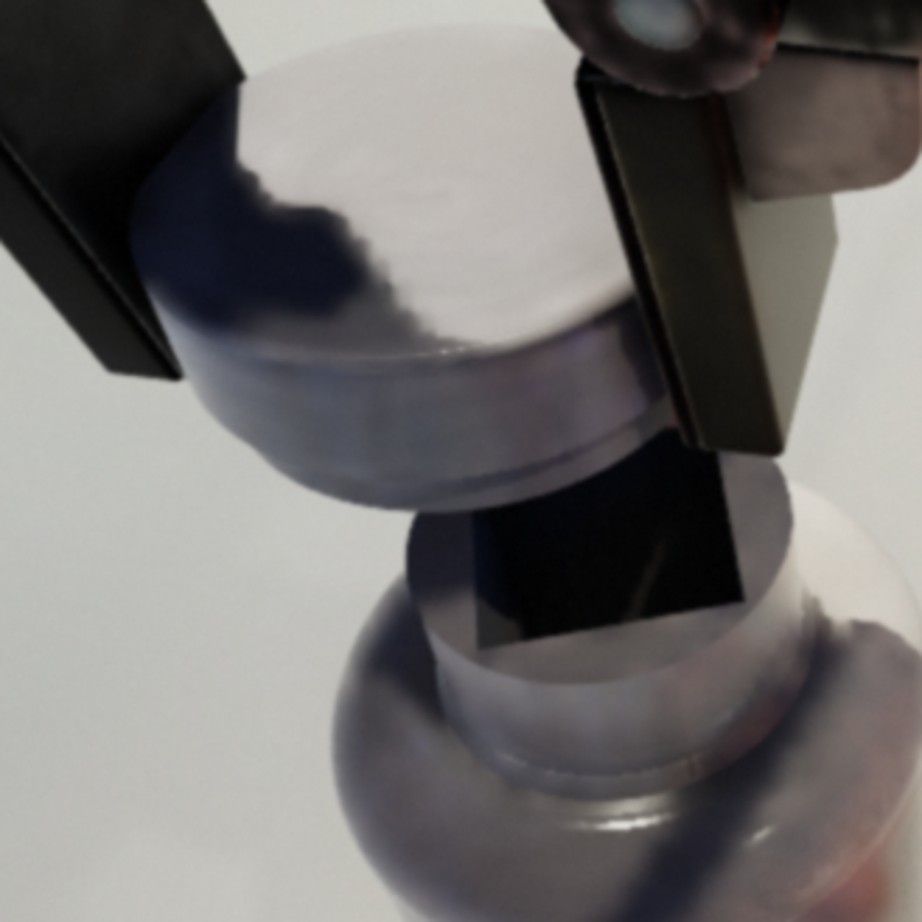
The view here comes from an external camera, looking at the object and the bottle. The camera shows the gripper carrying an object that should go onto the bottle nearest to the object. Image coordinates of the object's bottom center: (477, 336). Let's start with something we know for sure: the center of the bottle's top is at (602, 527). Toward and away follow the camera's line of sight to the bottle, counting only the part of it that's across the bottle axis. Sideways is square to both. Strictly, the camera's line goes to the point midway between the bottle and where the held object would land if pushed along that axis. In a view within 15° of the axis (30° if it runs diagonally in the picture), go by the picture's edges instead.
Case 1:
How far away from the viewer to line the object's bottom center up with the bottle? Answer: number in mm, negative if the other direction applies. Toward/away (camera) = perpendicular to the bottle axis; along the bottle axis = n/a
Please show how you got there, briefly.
Bottom at (477, 336), bottle at (602, 527)
Gap along the axis ≈ 17.9 mm
Pushed straight on, it lands at (522, 492)
Its miss has a component of 54.2 px away from the viewer
Scale that way ≈ 8.66 px/mm
Offset = 54.2 / 8.66 = 6.3 mm
Final answer: -6.3

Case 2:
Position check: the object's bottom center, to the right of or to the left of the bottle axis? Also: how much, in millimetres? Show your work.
Bottom at (477, 336), bottle at (602, 527)
Gap along the axis ≈ 17.9 mm
Pushed straight on, it lands at (522, 492)
Its miss has a component of 67.3 px to the left
Scale that way ≈ 12.27 px/mm
Offset = 67.3 / 12.27 = 5.5 mm
Final answer: Left, 5.5 mm

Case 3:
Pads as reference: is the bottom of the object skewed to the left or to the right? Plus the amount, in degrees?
Left, 1°

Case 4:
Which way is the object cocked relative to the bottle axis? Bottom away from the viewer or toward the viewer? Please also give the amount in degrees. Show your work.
If it were straight, the object would be seen about 49° from end-on
It's seen about 50° from end-on
Its back end leans 50 - 49 = 1° away from the viewer, so its bottom points toward the viewer
Final answer: Toward, 1°
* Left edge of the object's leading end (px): (227, 389)
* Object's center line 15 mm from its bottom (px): (435, 177)
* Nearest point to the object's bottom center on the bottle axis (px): (564, 373)
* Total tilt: 1°
